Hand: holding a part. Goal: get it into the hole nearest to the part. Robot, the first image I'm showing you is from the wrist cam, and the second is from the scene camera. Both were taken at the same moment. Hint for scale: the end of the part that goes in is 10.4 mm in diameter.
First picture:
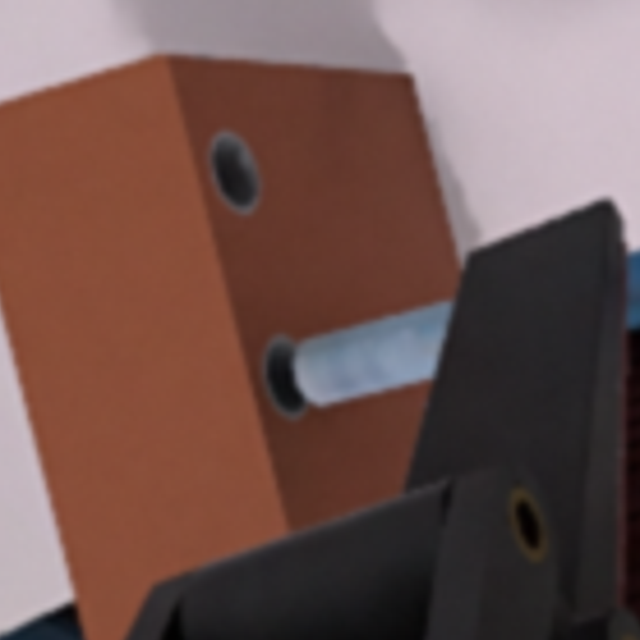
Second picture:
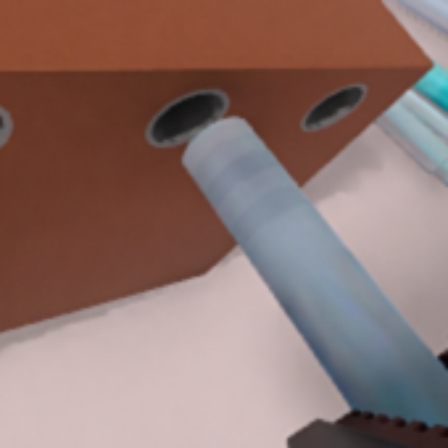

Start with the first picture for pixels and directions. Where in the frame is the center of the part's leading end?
(316, 371)
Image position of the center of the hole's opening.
(287, 377)
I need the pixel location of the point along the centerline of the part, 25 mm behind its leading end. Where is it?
(450, 336)
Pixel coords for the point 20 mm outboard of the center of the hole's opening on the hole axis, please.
(400, 351)
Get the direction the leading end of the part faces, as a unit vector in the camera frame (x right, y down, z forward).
[-0.89, 0.25, 0.37]
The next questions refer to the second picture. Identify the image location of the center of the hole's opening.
(187, 119)
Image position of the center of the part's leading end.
(215, 144)
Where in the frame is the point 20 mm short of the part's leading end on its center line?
(301, 261)
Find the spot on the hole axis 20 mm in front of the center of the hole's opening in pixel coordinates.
(251, 237)
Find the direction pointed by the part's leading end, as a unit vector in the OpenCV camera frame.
[-0.48, -0.72, 0.50]
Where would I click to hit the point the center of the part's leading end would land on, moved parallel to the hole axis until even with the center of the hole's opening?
(195, 109)
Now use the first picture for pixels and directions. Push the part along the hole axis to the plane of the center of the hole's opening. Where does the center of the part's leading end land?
(280, 379)
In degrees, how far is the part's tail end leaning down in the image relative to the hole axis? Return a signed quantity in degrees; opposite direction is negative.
-1
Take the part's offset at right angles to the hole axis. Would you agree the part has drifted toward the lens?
Yes
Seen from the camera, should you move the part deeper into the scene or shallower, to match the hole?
Deeper
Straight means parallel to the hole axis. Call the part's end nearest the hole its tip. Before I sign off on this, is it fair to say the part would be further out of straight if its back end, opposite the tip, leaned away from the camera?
No
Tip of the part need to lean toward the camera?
Yes
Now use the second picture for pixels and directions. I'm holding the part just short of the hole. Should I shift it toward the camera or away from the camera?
I should shift it away from the camera.
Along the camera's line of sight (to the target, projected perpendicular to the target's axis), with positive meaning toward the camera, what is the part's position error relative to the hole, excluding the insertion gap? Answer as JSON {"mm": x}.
{"mm": 1.7}
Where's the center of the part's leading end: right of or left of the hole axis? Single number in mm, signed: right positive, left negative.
1.7
